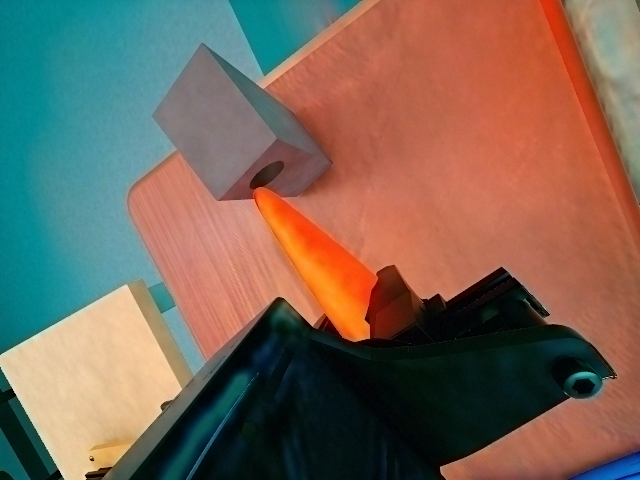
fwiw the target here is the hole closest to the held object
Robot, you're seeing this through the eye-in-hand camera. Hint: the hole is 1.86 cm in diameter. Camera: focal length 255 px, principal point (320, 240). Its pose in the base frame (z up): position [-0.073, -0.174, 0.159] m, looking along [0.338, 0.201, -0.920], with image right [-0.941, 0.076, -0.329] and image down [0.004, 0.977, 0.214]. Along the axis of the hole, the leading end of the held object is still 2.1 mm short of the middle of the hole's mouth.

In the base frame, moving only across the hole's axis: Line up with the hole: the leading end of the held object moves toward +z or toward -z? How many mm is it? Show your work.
Move to the right ≈ 7.5 mm, along [-0.73, -0.53, -0.43]
Move further from the camera ≈ 0.7 mm, along [0.35, 0.25, -0.90]
z: 7.5 × -0.43 + 0.7 × -0.9 = -3.9 mm
=> 3.9 mm -z
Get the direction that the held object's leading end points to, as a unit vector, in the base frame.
[0.64, -0.77, 0.03]
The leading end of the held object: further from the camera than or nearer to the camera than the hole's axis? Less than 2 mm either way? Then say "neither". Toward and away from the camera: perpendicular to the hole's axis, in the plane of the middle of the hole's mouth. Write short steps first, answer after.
Leading end at (256, 189), hole at (267, 175)
Gap along the axis ≈ 2.1 mm
Pushed straight in, it lands at (253, 185)
Its miss has a component of 0.6 px nearer to the camera
Scale that way ≈ 0.83 px/mm
Offset = 0.6 / 0.83 = 0.7 mm
=> neither
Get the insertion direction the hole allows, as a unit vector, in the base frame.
[0.59, -0.81, 0.00]
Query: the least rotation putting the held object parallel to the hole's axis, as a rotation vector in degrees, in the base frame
[1, 1, -4]
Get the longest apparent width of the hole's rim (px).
42
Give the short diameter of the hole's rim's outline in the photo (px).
15
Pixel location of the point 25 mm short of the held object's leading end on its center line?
(294, 232)
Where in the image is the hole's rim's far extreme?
(271, 181)
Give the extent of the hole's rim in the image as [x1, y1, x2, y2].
[249, 160, 284, 189]
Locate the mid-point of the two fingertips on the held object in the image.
(373, 308)
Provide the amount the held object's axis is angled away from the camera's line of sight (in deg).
70
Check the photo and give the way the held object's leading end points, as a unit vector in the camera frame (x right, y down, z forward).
[-0.67, -0.74, 0.04]
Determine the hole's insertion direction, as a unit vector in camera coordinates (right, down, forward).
[-0.61, -0.79, 0.04]
